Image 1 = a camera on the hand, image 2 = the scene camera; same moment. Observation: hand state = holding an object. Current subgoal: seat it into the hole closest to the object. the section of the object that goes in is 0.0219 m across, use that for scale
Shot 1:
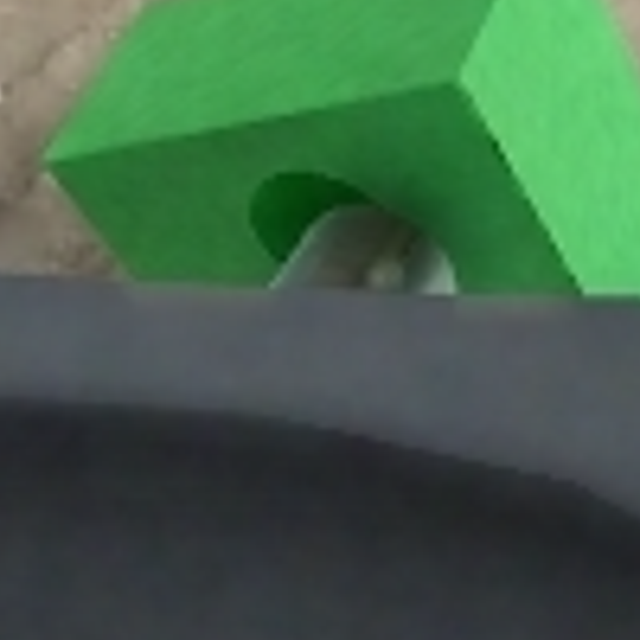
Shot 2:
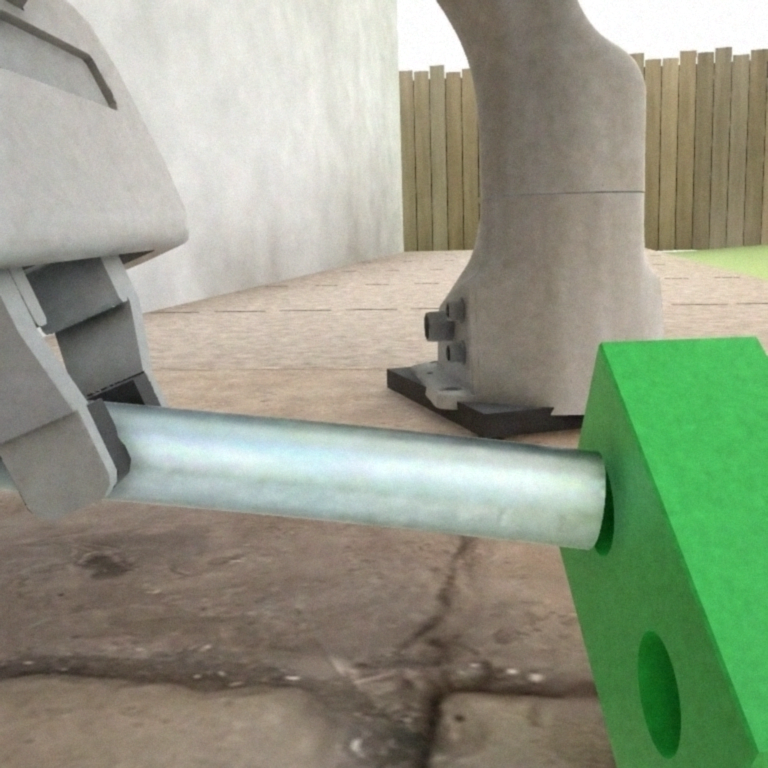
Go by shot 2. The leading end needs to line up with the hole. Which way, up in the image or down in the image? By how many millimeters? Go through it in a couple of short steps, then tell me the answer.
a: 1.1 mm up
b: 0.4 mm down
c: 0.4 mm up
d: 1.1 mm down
Leading end at (595, 500), hole at (598, 505)
Gap along the axis ≈ 3.0 mm
Pushed straight in, it lands at (609, 499)
Its miss has a component of 5.1 px up in the image
Scale that way ≈ 4.53 px/mm
Offset = 5.1 / 4.53 = 1.1 mm
So: d
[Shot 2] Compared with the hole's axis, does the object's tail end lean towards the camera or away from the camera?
Away
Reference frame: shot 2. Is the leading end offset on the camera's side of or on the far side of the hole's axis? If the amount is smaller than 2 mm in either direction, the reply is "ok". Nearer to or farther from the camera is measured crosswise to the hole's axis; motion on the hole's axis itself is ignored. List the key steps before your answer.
Shot 2: leading end at (595, 500), hole at (598, 505)
Shot 1: leading end at (380, 270), hole at (327, 235)
Let g be the gap along the axis, d the offset away from shot 2's camera, and s the offset downward in shot 2
s ≈ -1.1 mm
In shot 2 it looks 0.6 mm out along the axis: 0.96 g + 0.27 d = 0.6
In shot 1 it looks 8.4 mm across the axis (right is positive): -0.99 d + 0.15 s = 8.4
Solving: g = 3.1 mm, d = -8.7 mm
So: Camera's side
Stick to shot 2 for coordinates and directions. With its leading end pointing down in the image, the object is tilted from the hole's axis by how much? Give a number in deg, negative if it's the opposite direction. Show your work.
Leading end at (595, 500)
50 mm back along its center line: (367, 477)
If it were straight, that would be at (366, 511)
The difference has a component of 33.8 px up in the image
At about 4.63 px/mm, that's 33.8 / 4.63 = 7.3 mm
Its tail end leans asin(7.3 / 50) = 8° that way, so its leading end points down in the image
So: +8
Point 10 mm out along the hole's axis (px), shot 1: (298, 289)
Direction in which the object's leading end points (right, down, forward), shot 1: [0.44, -0.65, 0.62]
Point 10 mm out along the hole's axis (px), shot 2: (555, 507)
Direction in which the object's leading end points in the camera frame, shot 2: [1.00, 0.10, -0.01]
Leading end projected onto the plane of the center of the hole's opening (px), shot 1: (388, 254)
